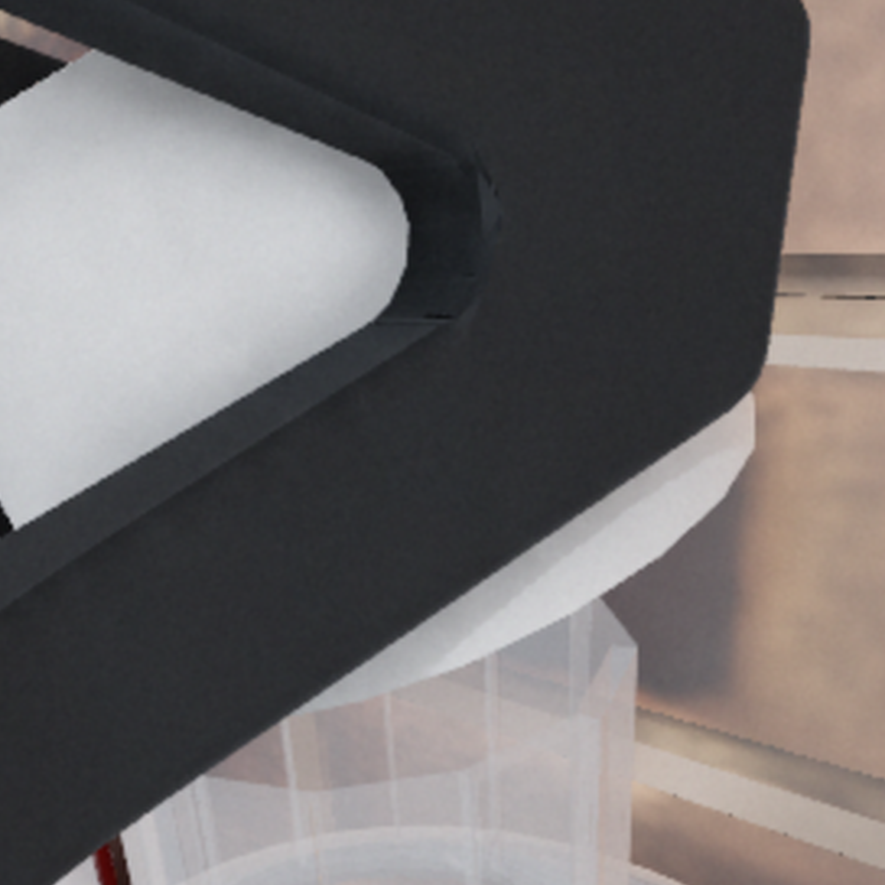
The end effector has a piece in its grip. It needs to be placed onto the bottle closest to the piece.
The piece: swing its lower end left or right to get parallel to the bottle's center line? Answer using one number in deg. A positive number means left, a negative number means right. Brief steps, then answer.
Lower end at [388, 533]
20 mm back along its center line: [253, 189]
If it were straight, that would be at [359, 150]
The difference has a component of 109.3 px left
At about 20.83 px/mm, that's 109.3 / 20.83 = 5.2 mm
Its top leans asin(5.2 / 20) = 15° that way, so its lower end points right
Answer: +15
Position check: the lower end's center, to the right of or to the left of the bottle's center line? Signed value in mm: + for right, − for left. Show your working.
Lower end at [388, 533], bottle at [347, 658]
Gap along the axis ≈ 8.1 mm
Pushed straight on, it lands at [397, 658]
Its miss has a component of 50.2 px right
Scale that way ≈ 16.8 px/mm
Offset = 50.2 / 16.8 = 3.0 mm
Answer: +3.0
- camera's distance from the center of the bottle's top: 8.0 cm
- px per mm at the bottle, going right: 16.6
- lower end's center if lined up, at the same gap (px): [335, 536]
